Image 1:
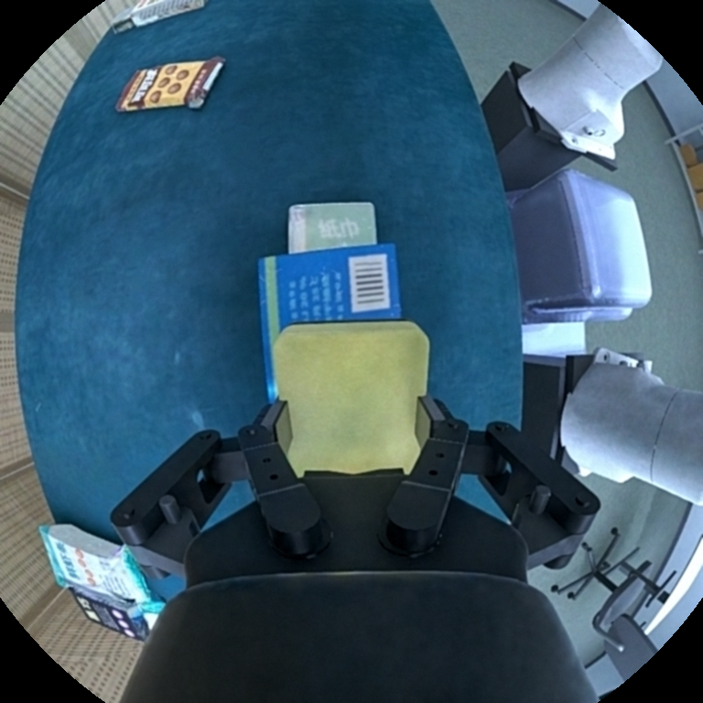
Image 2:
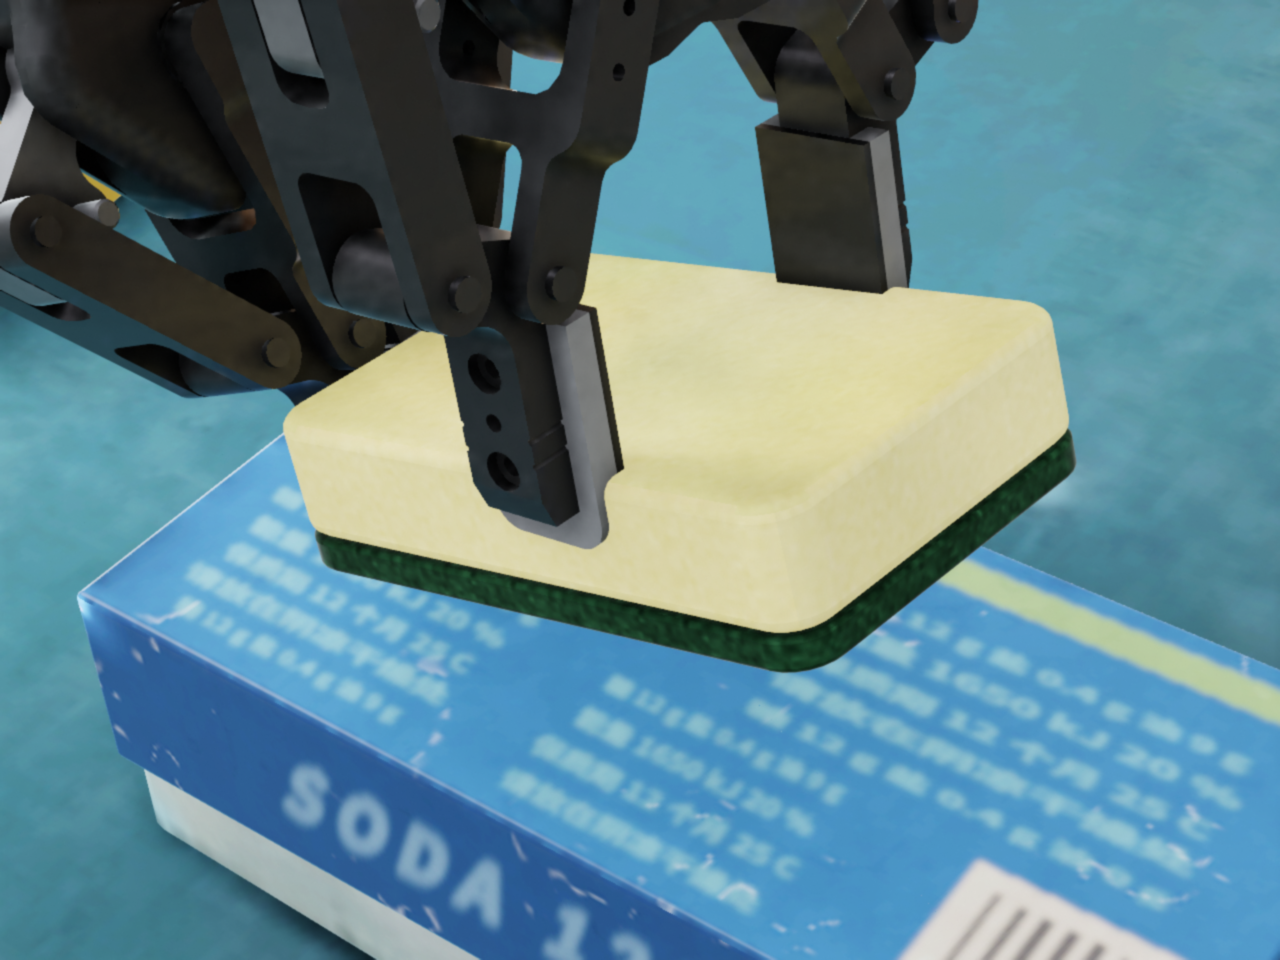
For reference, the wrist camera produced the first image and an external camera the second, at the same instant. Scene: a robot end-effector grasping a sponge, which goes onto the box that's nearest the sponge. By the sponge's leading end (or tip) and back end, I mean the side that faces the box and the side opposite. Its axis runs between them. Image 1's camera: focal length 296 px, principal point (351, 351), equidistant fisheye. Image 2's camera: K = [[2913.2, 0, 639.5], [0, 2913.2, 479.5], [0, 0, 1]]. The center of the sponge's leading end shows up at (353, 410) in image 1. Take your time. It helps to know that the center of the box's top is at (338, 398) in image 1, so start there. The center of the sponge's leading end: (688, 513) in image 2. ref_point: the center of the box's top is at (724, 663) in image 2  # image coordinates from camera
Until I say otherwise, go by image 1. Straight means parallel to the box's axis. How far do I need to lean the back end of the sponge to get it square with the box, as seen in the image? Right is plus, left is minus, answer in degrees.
5°
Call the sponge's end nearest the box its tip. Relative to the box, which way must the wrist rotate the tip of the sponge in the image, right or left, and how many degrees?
Left, 5 degrees
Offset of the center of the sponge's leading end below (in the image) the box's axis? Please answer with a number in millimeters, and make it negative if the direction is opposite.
-1
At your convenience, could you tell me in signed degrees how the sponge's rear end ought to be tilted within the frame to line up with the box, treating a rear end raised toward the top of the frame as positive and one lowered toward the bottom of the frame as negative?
+16°
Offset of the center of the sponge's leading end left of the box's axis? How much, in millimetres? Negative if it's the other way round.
-6
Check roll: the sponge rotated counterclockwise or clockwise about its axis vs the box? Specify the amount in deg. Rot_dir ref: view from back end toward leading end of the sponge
2 deg clockwise
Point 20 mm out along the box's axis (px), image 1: (340, 404)
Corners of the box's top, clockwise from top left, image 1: (257, 251), (395, 243), (410, 516), (290, 529)
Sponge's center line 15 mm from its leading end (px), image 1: (353, 424)
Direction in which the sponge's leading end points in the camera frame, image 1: [-0.01, -0.32, 0.95]
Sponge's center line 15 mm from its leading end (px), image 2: (668, 430)
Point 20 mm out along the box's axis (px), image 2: (718, 576)
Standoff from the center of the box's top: 38 mm
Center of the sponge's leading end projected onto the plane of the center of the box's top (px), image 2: (702, 685)
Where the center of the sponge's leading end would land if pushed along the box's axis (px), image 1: (347, 397)
